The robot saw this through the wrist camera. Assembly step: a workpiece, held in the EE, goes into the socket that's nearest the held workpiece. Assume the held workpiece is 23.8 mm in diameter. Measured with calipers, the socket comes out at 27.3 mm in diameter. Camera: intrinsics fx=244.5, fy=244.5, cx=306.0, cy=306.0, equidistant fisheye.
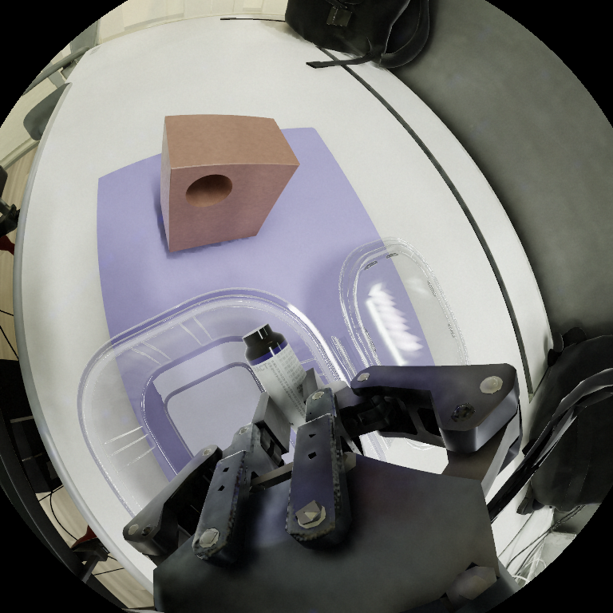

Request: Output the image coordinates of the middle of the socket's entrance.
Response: [209, 191]

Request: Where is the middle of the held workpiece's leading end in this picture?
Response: [254, 330]

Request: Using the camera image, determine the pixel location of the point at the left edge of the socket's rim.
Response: [186, 199]

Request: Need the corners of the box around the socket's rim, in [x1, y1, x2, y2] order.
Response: [185, 174, 232, 206]

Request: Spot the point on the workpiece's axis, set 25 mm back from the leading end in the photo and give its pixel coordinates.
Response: [278, 370]

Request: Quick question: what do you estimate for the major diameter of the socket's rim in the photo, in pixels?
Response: 49

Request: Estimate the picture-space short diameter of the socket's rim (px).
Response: 30

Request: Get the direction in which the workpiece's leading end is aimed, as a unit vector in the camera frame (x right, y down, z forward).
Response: [-0.48, -0.87, -0.10]

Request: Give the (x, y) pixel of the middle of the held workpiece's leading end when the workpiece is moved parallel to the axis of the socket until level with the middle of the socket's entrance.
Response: [213, 207]

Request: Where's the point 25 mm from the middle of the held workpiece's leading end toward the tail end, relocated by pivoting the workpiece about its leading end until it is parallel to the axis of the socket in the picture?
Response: [272, 375]

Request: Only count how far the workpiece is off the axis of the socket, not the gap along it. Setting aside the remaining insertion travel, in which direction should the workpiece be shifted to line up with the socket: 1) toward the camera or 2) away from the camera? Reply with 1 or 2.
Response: 1

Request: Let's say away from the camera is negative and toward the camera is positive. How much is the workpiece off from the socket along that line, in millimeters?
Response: -16.3 mm

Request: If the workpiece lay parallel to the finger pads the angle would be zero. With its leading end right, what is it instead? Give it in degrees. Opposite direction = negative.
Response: +1.0

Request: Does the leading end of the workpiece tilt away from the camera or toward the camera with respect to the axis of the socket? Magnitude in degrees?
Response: 10.3° toward

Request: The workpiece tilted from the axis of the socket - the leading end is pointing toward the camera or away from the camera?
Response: toward

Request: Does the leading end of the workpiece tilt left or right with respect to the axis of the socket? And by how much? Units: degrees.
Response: 9.1° left
